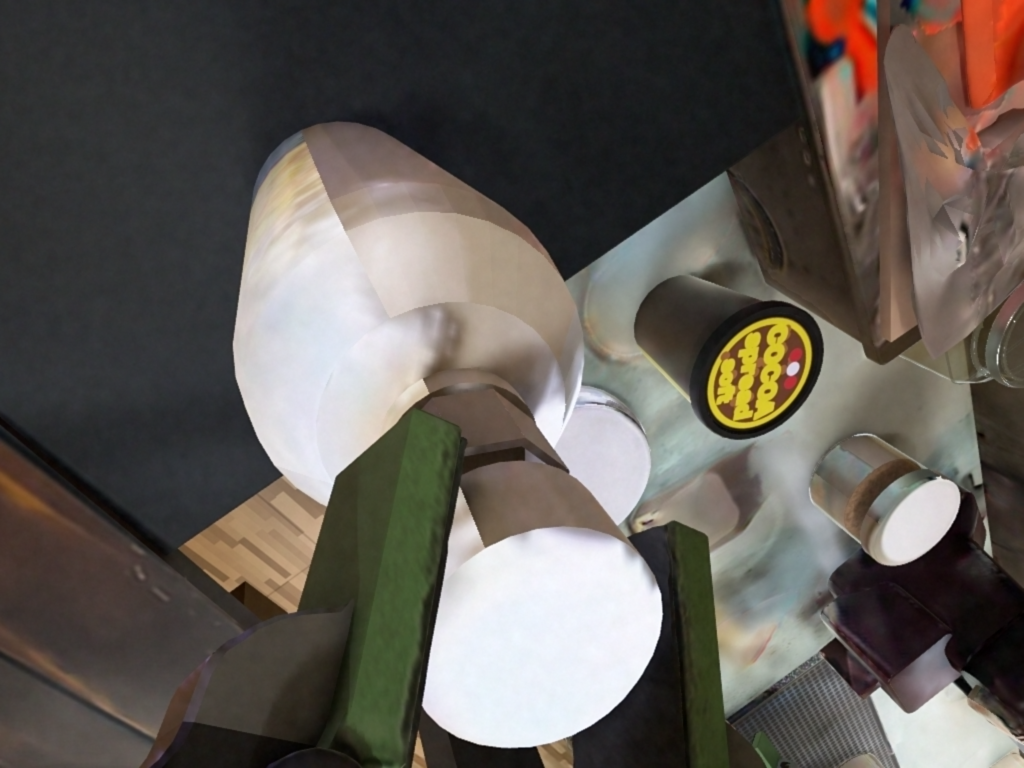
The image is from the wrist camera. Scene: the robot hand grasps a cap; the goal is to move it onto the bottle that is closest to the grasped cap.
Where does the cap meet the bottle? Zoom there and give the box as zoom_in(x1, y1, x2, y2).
zoom_in(330, 340, 740, 750)
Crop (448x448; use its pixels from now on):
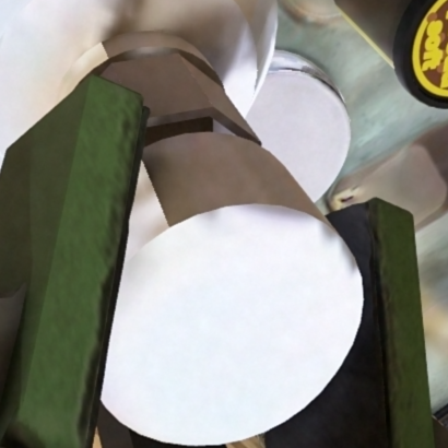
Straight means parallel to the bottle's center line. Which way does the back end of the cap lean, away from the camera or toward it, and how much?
Toward the camera, 8 degrees.
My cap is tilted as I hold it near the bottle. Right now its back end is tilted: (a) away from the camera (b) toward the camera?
b
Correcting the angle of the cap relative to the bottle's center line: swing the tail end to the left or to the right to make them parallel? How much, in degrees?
1° right
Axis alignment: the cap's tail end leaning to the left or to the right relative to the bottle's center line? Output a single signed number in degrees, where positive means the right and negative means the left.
-1
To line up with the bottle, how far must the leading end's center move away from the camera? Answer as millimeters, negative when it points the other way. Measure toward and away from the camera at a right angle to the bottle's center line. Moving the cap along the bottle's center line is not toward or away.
-4.0
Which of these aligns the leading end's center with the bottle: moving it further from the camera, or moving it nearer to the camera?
nearer
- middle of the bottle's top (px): (176, 189)
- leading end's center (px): (191, 240)
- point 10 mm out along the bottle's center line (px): (198, 235)
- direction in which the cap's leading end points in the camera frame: [-0.26, -0.32, 0.91]
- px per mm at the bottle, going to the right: 7.0
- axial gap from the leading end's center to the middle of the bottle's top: 6.2 mm
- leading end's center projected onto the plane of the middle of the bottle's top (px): (178, 212)
